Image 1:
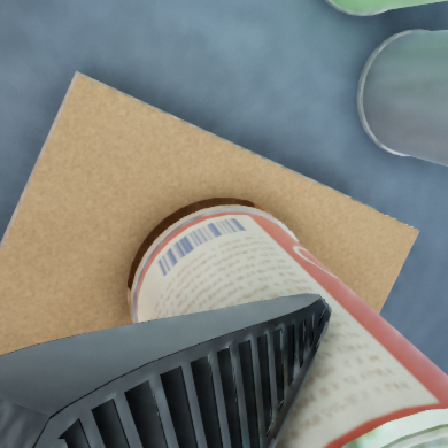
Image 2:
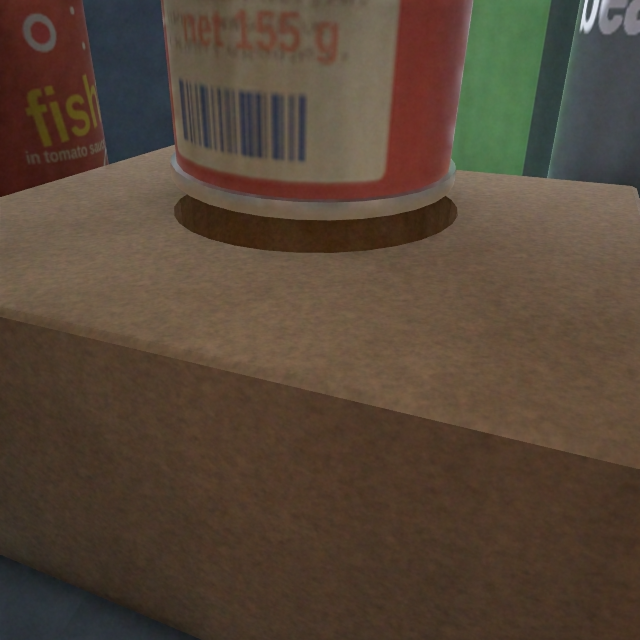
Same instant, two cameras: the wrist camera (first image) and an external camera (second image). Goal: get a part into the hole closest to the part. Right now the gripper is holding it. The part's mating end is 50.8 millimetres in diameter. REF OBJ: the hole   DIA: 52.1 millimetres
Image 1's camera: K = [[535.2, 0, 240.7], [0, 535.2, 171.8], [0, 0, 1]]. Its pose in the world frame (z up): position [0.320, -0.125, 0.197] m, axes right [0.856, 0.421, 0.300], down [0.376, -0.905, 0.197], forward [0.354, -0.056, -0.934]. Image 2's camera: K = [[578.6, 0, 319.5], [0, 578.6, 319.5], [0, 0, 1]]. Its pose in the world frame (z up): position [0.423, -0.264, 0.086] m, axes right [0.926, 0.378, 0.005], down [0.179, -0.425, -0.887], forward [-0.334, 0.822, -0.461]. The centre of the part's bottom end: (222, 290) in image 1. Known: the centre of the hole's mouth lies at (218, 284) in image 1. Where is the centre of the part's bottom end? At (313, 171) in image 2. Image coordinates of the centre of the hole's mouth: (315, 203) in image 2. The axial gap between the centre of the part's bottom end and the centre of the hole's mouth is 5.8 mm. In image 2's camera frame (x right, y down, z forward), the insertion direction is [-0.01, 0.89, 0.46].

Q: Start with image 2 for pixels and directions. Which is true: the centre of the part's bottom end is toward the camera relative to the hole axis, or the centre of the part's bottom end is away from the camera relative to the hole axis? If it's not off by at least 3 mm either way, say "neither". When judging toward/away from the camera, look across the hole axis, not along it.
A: neither

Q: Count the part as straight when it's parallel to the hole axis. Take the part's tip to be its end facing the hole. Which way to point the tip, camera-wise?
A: Toward the camera.

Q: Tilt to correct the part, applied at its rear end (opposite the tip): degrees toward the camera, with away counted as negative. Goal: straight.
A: -3°

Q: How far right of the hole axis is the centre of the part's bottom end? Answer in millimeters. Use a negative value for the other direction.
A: 0

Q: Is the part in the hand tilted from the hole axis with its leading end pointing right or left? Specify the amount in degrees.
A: 1° left

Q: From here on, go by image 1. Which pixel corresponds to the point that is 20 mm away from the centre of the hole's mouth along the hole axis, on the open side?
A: (238, 315)

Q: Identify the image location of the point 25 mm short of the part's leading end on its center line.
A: (252, 338)

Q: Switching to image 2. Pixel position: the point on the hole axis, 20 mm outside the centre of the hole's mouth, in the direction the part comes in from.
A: (316, 89)

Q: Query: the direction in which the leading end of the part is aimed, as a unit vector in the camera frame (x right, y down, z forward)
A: [-0.03, 0.86, 0.51]

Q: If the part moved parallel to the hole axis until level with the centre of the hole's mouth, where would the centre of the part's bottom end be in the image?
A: (313, 202)

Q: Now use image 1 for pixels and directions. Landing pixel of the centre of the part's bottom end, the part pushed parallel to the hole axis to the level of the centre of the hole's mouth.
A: (216, 282)

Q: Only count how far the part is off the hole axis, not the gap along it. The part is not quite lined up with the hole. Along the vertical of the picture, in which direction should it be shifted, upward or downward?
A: Downward

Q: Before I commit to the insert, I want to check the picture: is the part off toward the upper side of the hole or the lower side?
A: It's off toward the upper side in the picture.
